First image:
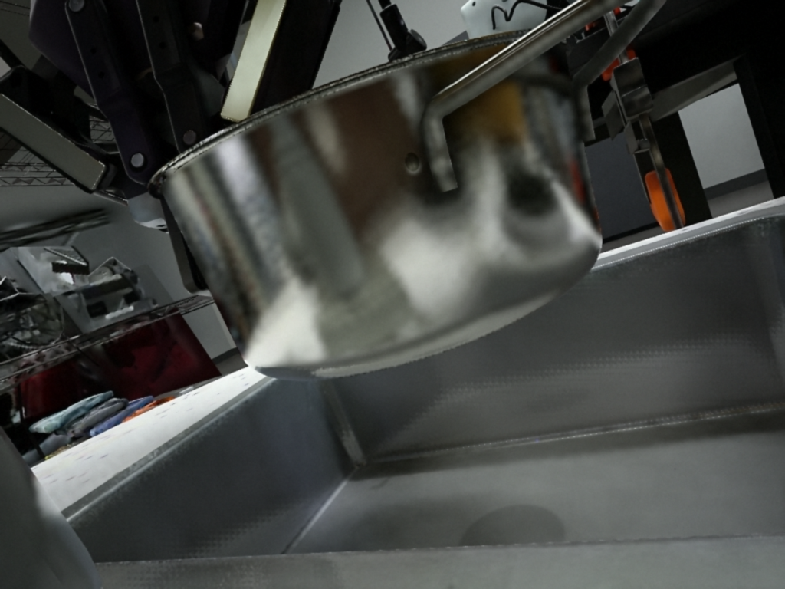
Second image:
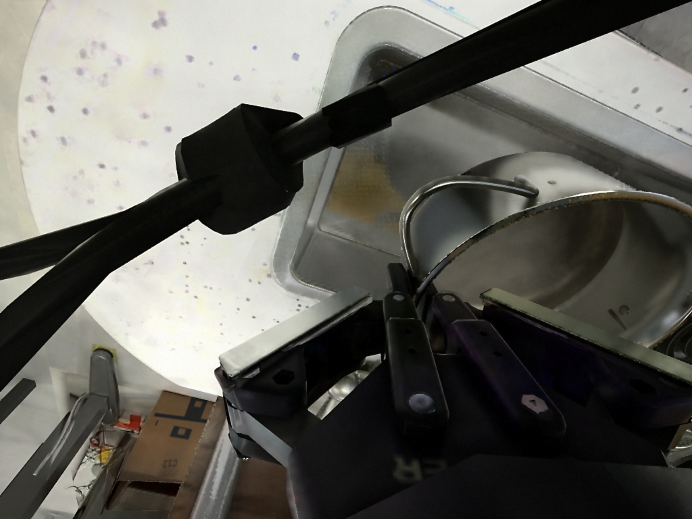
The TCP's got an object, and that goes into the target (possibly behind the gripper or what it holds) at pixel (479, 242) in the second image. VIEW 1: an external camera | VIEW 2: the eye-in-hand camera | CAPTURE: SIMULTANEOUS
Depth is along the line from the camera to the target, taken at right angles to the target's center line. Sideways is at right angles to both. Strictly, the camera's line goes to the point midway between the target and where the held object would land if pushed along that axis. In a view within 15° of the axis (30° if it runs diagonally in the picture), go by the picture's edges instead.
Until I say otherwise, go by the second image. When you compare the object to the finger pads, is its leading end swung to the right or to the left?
left
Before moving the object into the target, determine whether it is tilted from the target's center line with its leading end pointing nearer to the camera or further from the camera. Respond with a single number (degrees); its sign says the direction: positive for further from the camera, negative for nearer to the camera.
-5.3
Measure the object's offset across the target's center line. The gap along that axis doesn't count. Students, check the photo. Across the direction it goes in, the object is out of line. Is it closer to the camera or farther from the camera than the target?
Closer
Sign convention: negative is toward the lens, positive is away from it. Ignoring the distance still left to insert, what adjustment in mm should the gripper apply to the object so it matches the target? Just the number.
7.1
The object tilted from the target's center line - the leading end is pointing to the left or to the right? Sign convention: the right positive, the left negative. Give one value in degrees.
-0.6
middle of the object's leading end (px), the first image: (422, 310)
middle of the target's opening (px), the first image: (434, 368)
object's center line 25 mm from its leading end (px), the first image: (398, 240)
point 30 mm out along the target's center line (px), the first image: (399, 281)
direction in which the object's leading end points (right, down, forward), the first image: [0.32, 0.93, 0.18]
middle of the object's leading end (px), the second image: (496, 242)
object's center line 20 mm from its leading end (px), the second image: (509, 263)
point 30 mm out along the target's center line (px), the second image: (494, 269)
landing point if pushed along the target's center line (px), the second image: (487, 229)
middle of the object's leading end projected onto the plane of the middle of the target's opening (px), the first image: (440, 356)
